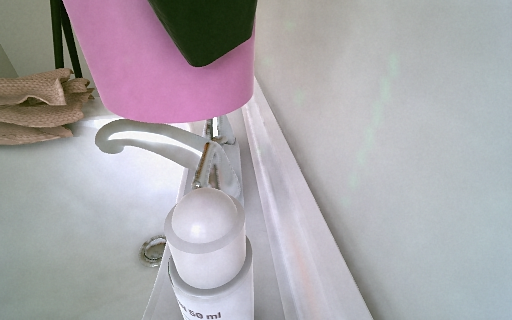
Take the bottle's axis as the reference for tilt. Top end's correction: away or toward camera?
away
